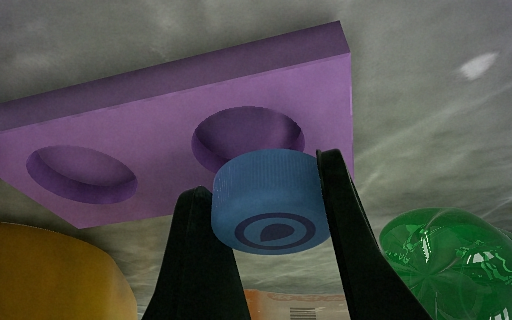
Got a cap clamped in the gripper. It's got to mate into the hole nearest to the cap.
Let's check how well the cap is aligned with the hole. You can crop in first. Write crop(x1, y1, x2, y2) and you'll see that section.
crop(130, 10, 440, 320)
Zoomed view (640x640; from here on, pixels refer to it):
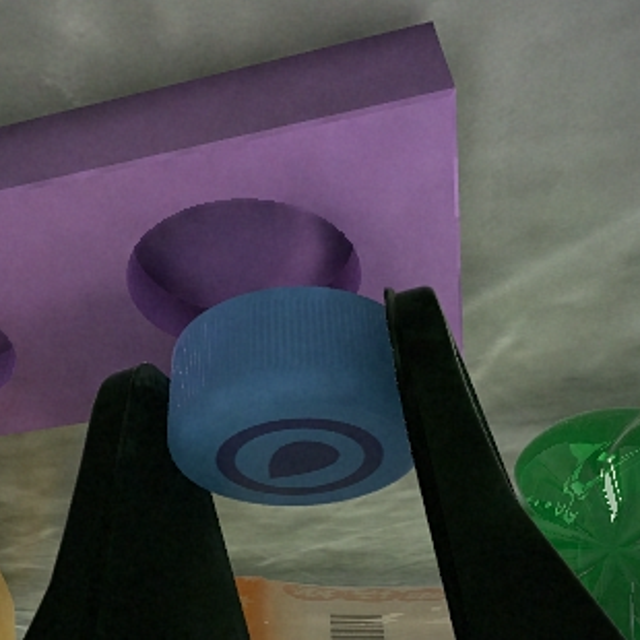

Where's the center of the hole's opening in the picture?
(244, 285)

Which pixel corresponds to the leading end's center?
(294, 365)

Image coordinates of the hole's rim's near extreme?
(237, 198)

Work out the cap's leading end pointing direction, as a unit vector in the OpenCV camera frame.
[-0.01, -0.78, 0.63]

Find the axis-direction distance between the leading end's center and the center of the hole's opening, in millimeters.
14.9

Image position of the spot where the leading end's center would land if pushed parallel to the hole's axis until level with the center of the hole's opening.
(288, 281)

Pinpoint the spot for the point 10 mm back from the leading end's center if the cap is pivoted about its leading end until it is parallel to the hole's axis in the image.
(298, 431)

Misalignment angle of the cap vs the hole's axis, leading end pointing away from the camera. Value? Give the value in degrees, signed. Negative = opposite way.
+1

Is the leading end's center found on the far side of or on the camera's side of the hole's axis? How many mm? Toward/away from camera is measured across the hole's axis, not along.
0.4 mm to the camera's side
